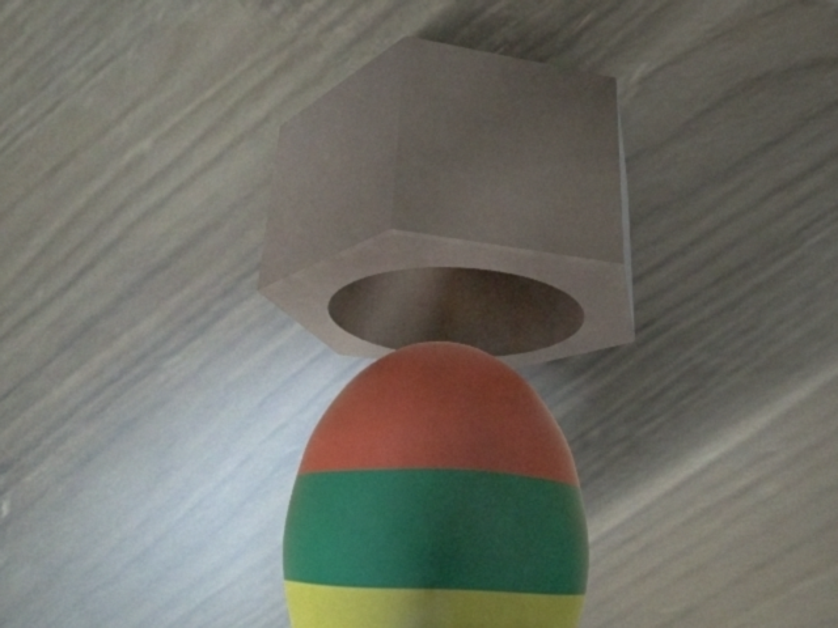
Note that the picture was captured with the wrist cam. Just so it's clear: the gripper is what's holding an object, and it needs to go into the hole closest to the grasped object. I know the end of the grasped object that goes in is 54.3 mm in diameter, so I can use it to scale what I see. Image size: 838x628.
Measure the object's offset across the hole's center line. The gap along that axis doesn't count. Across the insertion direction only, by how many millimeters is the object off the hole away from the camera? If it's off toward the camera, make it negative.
-8.5 mm
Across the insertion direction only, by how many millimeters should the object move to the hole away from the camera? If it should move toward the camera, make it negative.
+8.5 mm
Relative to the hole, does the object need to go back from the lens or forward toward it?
Back from the lens, 8.5 mm.
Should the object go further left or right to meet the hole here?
right
